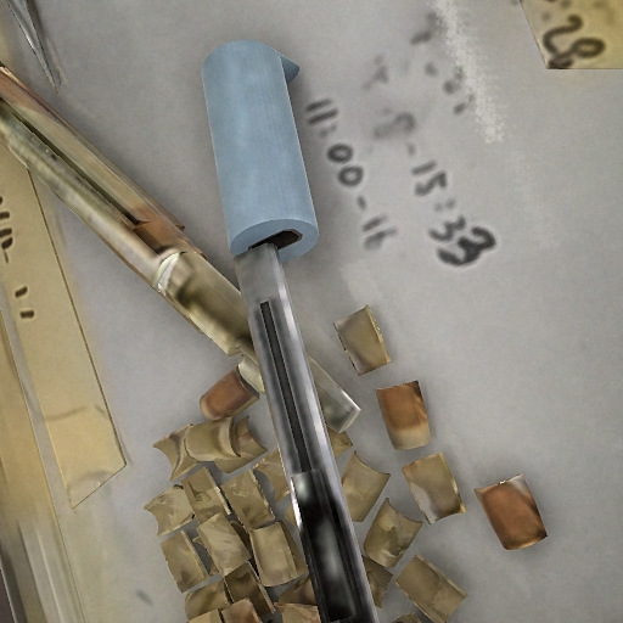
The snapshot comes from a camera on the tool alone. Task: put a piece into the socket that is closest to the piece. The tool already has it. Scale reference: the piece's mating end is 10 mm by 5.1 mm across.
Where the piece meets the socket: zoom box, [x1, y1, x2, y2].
[160, 220, 340, 400]
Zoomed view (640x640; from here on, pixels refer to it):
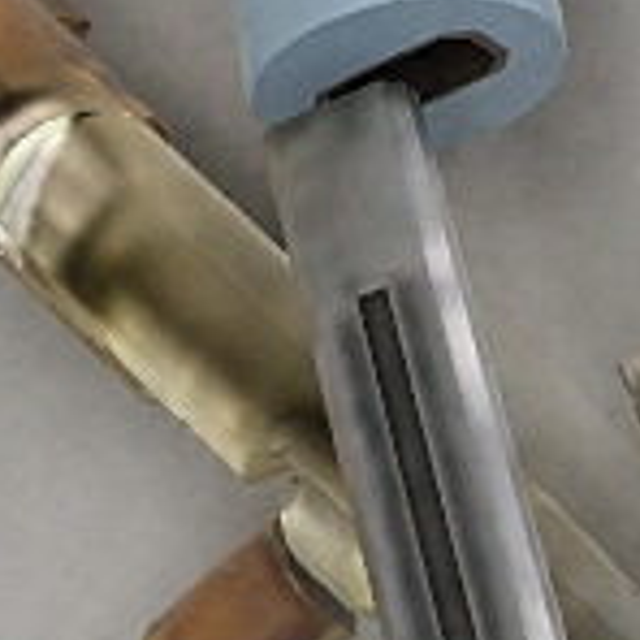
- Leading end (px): (339, 117)
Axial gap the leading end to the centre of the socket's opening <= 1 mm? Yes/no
Yes
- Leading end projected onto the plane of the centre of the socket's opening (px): (337, 106)
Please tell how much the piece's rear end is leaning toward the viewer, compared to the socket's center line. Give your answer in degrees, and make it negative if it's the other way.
-1
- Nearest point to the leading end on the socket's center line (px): (412, 92)
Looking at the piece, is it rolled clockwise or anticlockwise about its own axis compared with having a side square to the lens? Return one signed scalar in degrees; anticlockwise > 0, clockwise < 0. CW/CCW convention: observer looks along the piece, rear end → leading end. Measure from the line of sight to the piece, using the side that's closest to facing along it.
+17
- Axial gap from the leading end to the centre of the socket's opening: 0.8 mm
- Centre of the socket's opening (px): (410, 81)
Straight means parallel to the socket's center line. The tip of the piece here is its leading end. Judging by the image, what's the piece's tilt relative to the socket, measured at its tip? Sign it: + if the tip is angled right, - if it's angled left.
-4°
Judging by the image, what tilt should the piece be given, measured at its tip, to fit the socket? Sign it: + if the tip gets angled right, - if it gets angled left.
4°
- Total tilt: 4°
